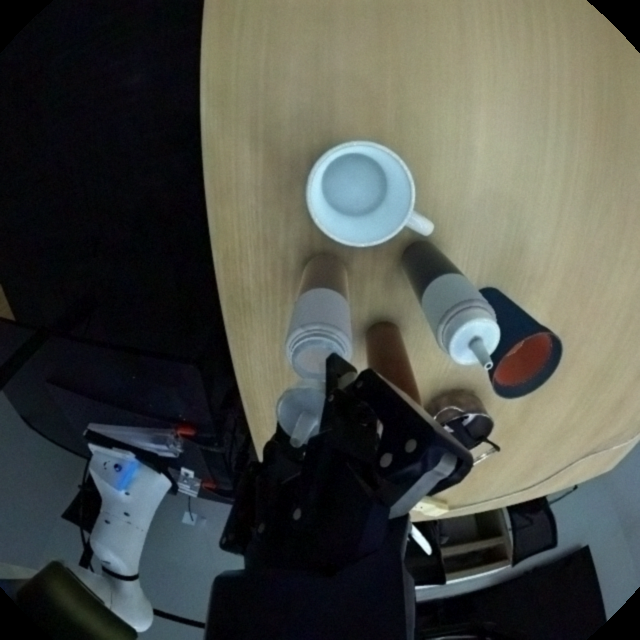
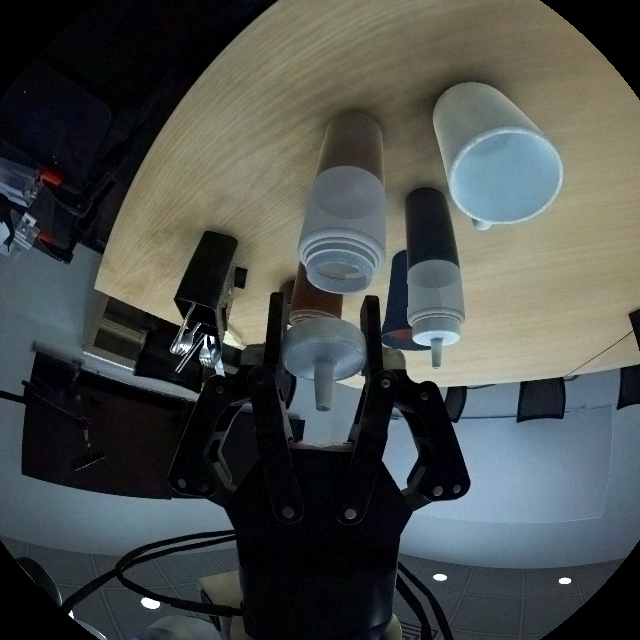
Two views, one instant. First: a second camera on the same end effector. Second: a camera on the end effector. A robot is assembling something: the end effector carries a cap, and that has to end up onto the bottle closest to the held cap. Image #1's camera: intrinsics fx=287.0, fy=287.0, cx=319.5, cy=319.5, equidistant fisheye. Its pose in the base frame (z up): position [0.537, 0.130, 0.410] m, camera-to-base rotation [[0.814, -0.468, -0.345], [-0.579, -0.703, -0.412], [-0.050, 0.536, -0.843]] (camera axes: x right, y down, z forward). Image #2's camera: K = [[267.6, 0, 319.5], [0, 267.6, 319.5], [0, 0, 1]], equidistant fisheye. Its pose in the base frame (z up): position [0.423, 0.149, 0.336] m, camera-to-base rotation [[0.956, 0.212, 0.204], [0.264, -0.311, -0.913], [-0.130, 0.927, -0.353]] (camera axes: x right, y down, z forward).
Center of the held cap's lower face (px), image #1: (313,408)
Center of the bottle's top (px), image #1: (317,364)
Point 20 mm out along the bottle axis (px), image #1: (315,386)
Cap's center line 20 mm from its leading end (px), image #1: (303,427)
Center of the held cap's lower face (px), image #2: (324,344)
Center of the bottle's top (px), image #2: (338,279)
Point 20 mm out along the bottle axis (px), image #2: (334,314)
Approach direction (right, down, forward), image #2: [0.13, -0.93, 0.35]
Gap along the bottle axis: 35.1 mm
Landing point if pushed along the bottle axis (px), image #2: (332,280)
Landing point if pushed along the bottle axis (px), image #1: (317,369)
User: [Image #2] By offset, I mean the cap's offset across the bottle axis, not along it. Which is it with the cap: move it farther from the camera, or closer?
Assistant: Move it closer to the camera, 2.4 mm.
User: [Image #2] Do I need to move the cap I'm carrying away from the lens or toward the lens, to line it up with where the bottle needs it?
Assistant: I need to move it toward the lens.
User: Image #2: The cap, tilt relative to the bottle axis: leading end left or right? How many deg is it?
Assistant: 6.1 degrees left
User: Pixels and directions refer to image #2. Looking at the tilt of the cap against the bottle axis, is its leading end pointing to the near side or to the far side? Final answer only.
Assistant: Far side
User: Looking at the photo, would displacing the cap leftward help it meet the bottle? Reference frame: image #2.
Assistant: No
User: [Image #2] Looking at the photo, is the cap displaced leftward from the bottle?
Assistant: Yes
